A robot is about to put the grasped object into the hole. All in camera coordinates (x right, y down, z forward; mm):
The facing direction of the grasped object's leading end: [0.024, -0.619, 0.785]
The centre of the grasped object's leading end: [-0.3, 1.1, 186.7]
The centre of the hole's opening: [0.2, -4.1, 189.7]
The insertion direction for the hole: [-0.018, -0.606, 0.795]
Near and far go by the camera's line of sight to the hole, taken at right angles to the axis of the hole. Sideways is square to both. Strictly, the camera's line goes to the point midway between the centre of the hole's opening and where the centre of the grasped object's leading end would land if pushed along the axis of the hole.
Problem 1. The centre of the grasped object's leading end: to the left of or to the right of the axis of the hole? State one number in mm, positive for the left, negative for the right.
0.6
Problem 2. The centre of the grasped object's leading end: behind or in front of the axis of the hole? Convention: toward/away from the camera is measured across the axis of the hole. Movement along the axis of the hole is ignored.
behind
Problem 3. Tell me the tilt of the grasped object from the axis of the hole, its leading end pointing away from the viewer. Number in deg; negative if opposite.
-1
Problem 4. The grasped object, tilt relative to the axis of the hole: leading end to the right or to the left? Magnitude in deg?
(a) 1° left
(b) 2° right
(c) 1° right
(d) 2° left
b
